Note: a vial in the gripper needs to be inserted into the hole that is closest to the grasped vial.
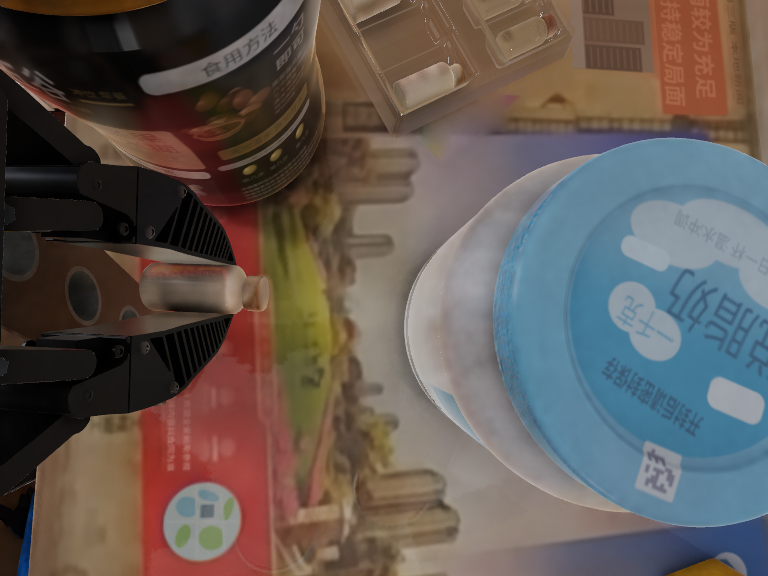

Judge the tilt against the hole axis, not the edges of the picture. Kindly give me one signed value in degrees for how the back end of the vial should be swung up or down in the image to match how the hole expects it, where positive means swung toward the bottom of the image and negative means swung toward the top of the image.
-10°

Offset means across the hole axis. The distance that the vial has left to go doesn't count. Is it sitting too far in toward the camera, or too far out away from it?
Too far in toward the camera

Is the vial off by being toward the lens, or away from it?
Toward the lens, 3.9 mm.

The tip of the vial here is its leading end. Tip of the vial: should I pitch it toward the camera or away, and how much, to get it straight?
Toward, 12°

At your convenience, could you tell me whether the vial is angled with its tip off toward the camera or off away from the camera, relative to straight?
Away

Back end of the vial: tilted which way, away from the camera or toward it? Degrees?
Toward the camera, 12°
